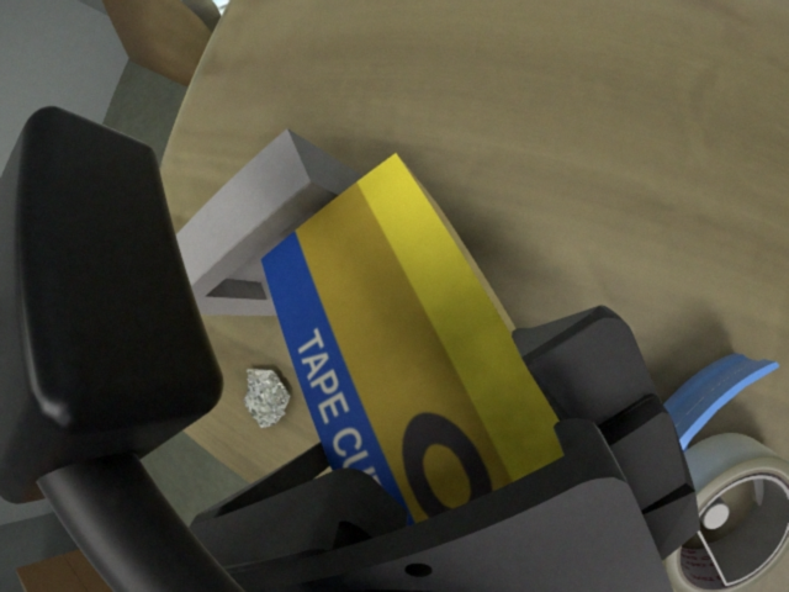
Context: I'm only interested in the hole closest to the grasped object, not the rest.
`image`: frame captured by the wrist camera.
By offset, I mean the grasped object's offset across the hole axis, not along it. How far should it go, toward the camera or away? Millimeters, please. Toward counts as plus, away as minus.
-25.2 mm

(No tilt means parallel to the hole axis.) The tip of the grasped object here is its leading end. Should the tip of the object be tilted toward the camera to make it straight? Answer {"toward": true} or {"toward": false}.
{"toward": true}

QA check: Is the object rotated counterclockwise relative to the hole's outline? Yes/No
No

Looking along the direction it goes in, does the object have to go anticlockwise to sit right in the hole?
Yes

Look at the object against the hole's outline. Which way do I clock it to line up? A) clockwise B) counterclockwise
B

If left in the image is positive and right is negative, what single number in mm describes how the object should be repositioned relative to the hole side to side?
+42.7 mm

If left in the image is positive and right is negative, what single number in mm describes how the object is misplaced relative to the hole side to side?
-42.7 mm
